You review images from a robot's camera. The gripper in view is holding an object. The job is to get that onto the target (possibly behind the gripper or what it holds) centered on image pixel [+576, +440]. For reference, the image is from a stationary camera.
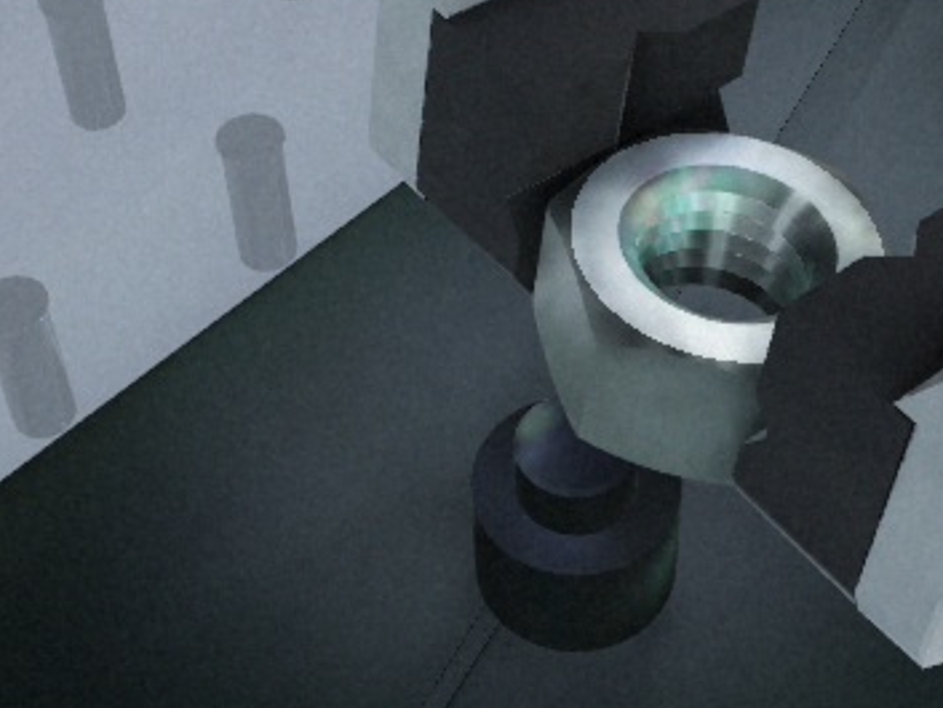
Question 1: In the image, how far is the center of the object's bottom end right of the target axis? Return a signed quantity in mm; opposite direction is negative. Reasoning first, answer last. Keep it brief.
Bottom at (700, 358), target at (576, 440)
Gap along the axis ≈ 13.0 mm
Pushed straight on, it lands at (691, 477)
Its miss has a component of 115.7 px right
Scale that way ≈ 15.25 px/mm
Offset = 115.7 / 15.25 = 7.6 mm
Answer: 7.6
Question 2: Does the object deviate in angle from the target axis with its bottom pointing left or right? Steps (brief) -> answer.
Bottom at (700, 358)
10 mm back along its center line: (727, 243)
If it were straight, that would be at (708, 253)
The difference has a component of 19.0 px right
At about 17.47 px/mm, that's 19.0 / 17.47 = 1.1 mm
Its rear end leans asin(1.1 / 10) = 6° that way, so its bottom points left
Answer: Left
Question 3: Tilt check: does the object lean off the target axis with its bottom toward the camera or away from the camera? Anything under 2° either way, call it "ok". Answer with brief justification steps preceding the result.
Bottom at (700, 358)
10 mm back along its center line: (727, 243)
If it were straight, that would be at (708, 253)
The difference has a component of 11.9 px away from the camera
At about 13.51 px/mm, that's 11.9 / 13.51 = 0.9 mm
Its rear end leans asin(0.9 / 10) = 5° that way, so its bottom points toward the camera
Answer: Toward
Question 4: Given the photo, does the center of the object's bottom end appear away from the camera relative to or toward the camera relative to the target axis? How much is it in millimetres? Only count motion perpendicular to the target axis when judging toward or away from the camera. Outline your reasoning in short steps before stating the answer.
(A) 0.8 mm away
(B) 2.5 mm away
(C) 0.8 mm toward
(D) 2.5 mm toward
Bottom at (700, 358), target at (576, 440)
Gap along the axis ≈ 13.0 mm
Pushed straight on, it lands at (691, 477)
Its miss has a component of 32.1 px toward the camera
Scale that way ≈ 12.83 px/mm
Offset = 32.1 / 12.83 = 2.5 mm
Answer: D
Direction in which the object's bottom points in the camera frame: [-0.12, 0.73, 0.67]
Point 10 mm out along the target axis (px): (577, 349)
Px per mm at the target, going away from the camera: 12.7
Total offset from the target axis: 8.0 mm
